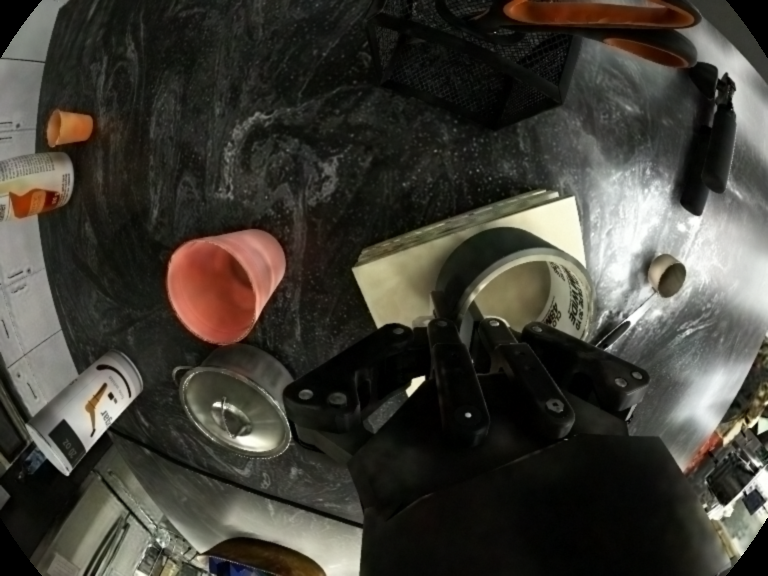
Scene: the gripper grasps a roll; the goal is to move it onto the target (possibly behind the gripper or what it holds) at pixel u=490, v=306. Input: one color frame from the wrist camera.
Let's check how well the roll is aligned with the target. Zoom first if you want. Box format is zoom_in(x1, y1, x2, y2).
zoom_in(290, 40, 740, 490)
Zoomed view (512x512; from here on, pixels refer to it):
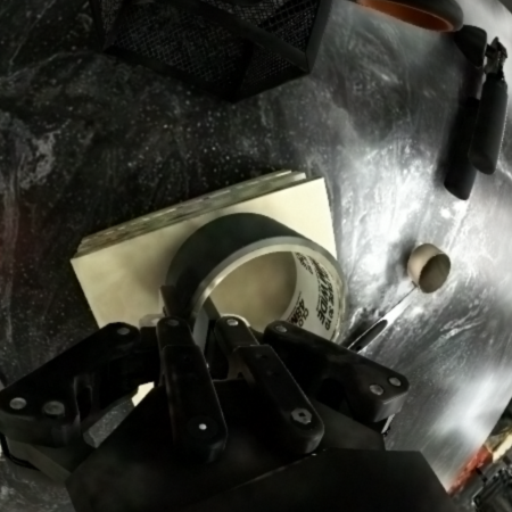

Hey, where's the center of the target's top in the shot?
x=228, y=303

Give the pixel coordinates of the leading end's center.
x=239, y=286

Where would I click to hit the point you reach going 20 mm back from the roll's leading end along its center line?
x=250, y=301

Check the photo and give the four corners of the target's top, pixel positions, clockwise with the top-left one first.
x=69, y=260, x=324, y=175, x=343, y=335, x=133, y=407

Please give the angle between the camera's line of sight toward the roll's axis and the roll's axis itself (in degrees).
30 deg

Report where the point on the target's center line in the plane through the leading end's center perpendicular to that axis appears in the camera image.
x=229, y=305

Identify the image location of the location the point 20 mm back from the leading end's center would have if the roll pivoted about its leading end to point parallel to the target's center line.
x=250, y=300

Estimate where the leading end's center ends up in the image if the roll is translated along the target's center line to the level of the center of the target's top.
x=237, y=284

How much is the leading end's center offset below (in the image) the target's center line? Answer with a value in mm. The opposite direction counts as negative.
-11.9

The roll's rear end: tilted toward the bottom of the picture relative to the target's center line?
Yes

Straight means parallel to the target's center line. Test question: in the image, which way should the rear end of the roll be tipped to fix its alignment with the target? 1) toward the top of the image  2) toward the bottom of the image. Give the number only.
1

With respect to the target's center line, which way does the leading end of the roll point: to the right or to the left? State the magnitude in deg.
Left, 1 deg

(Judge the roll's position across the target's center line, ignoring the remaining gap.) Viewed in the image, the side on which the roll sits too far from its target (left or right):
Right

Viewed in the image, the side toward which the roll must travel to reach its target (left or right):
Left

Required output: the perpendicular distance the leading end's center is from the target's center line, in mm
12.6 mm
